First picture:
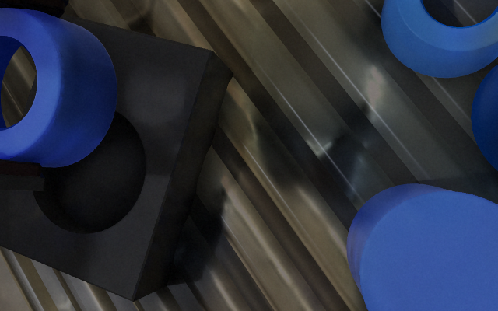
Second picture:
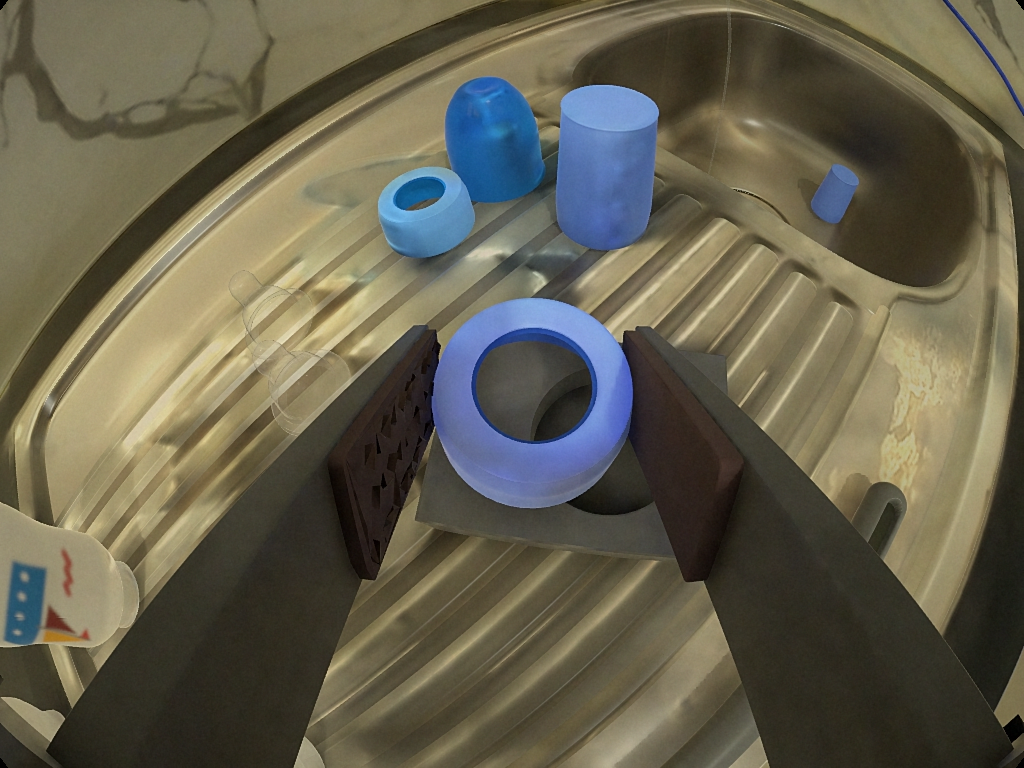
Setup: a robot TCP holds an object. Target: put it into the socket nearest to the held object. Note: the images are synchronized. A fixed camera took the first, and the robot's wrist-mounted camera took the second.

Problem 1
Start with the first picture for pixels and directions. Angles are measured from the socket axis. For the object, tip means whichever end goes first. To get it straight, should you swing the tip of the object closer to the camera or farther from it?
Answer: farther
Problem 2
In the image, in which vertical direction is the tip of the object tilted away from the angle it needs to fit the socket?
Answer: Up
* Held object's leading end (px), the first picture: (54, 94)
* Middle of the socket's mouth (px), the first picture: (86, 168)
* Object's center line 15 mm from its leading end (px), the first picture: (15, 86)
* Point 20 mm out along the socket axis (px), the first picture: (47, 163)
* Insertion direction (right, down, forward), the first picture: [0.22, 0.10, 0.97]
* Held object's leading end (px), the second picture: (531, 415)
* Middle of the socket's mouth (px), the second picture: (608, 436)
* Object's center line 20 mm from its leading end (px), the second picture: (534, 384)
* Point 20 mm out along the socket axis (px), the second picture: (617, 411)
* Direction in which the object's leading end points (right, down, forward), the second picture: [0.01, 0.38, 0.93]
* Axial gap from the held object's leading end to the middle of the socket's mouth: 21.4 mm
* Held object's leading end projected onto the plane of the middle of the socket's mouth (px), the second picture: (535, 441)
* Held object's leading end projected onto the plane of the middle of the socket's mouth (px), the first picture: (94, 109)
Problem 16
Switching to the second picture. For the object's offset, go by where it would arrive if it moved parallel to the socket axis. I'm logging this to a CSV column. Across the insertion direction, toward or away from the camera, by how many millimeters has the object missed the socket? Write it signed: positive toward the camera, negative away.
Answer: 3.4
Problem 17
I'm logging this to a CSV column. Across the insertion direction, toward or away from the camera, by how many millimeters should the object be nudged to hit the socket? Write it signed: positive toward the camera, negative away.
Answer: -3.4
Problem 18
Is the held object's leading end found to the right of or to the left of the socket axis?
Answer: Left
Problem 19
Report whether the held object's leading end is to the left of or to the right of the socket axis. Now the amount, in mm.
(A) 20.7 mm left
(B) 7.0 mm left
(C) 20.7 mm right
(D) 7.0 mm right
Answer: A
